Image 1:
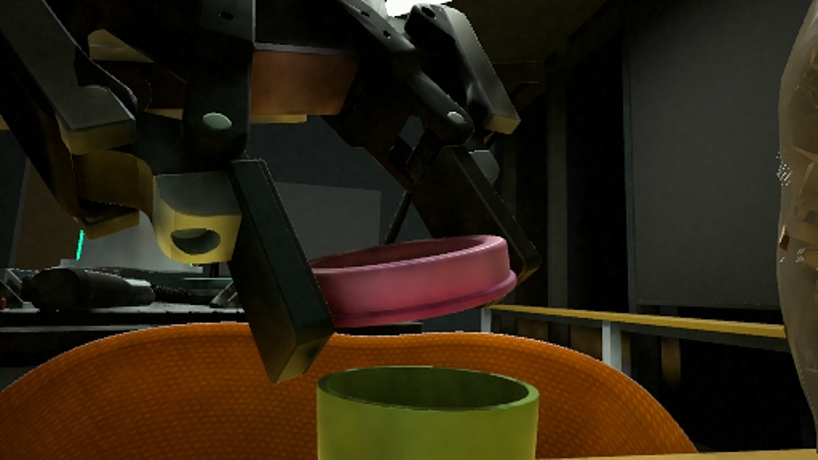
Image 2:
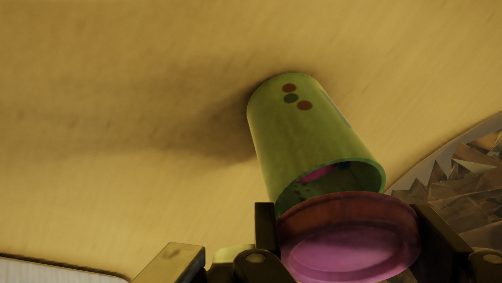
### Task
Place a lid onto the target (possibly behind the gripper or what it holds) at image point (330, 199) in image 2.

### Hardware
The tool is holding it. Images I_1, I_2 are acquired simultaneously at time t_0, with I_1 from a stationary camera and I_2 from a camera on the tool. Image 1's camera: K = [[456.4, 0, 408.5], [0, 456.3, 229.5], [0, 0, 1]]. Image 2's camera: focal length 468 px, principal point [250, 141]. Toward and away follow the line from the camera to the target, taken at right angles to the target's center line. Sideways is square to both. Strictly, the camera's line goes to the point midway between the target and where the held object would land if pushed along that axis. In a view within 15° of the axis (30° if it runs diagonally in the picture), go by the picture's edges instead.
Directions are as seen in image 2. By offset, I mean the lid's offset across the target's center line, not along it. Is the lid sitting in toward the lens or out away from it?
in
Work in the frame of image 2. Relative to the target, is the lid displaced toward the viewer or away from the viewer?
Toward the viewer
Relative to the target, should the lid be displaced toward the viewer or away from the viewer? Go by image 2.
Away from the viewer
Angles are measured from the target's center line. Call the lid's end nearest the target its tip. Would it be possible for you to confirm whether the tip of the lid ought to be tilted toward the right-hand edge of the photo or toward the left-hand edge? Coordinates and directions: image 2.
It ought to be tilted toward the left-hand edge.
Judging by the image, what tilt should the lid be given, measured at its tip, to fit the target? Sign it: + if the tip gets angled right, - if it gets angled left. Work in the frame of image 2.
-15°
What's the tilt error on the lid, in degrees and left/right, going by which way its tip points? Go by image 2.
15° right
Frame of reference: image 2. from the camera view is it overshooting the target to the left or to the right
to the left
